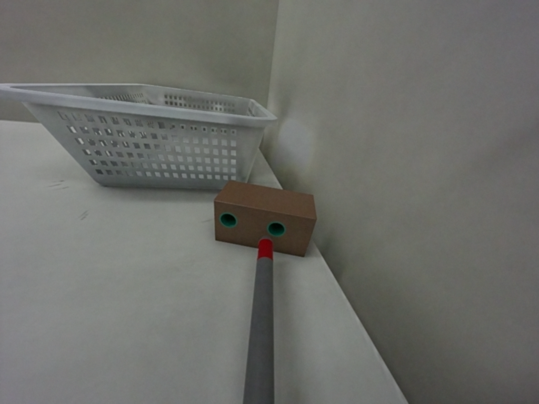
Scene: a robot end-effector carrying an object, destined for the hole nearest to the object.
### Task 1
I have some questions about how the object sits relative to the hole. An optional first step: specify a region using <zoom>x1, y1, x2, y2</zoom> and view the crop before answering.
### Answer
<zoom>220, 180, 320, 280</zoom>
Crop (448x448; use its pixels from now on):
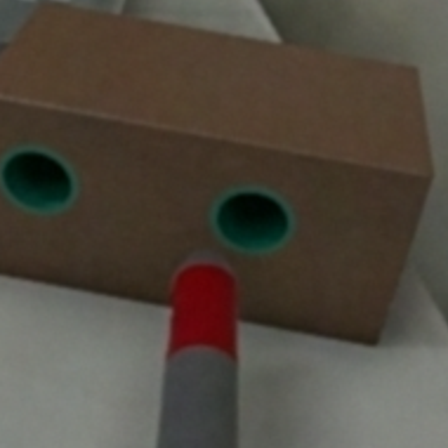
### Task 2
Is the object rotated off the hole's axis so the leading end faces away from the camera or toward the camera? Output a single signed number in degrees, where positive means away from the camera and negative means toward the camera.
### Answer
4
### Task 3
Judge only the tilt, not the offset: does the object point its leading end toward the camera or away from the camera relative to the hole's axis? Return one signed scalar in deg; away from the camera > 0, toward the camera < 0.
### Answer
4
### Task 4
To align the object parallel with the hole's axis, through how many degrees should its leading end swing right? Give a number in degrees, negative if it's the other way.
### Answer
6
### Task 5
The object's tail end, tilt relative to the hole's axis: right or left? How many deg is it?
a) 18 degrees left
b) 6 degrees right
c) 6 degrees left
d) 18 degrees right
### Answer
b
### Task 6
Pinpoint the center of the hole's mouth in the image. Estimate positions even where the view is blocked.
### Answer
[252, 221]
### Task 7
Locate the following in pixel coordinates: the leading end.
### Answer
[205, 265]
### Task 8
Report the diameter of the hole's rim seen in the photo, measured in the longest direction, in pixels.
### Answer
71
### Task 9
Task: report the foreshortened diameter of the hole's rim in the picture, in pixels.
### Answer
55
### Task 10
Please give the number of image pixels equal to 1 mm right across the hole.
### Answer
5.0
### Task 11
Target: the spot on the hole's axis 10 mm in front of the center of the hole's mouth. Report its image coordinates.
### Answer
[247, 254]
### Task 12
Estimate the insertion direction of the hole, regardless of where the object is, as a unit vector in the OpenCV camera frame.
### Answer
[0.13, -0.51, 0.85]
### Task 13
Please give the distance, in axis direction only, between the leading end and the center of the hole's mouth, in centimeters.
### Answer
1.43
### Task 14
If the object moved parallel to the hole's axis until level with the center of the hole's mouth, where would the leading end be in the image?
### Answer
[216, 216]
